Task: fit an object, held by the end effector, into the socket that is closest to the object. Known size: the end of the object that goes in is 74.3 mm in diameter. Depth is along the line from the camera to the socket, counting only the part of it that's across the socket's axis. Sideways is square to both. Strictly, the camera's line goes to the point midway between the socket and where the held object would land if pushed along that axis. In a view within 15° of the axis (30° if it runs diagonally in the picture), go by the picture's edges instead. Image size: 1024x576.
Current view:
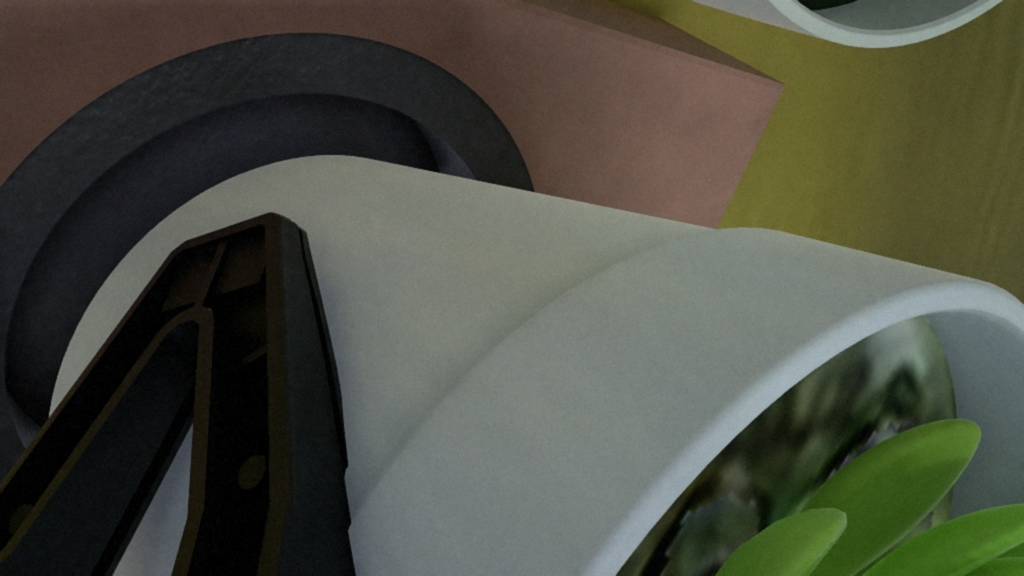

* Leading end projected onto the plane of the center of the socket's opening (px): (263, 352)

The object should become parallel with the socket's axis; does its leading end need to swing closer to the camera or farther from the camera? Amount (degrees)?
Closer, 3°
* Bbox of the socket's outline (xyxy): [5, 94, 495, 535]

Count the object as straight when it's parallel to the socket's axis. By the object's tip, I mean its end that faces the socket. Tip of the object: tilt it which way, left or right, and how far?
12° to the right

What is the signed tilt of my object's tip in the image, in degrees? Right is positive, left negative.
-12°

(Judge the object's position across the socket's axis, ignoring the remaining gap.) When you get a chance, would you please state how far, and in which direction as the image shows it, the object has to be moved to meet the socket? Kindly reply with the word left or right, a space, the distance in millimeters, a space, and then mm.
right 3.2 mm

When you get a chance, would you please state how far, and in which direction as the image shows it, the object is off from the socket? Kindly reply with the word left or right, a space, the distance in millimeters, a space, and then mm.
left 3.2 mm
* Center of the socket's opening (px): (277, 333)
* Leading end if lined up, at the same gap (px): (308, 375)
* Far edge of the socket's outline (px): (375, 475)
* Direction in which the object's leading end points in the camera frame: [-0.65, -0.32, 0.69]

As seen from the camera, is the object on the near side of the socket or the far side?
far

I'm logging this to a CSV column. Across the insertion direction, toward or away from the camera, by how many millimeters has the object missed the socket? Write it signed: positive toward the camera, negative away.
-1.4
